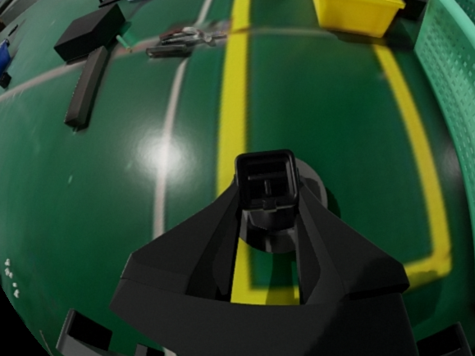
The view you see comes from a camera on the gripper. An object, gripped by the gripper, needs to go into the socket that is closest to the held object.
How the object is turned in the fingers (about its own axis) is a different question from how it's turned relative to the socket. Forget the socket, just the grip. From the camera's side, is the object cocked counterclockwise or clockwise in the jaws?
counterclockwise
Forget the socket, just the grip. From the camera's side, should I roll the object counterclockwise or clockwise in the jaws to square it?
clockwise
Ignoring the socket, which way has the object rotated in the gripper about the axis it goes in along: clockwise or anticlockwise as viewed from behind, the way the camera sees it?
anticlockwise
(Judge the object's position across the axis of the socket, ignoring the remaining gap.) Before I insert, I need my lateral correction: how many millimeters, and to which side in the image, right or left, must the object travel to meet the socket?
5.3 mm, right
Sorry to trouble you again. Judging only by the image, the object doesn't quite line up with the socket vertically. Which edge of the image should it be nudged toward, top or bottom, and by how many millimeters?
Bottom, 7.9 mm
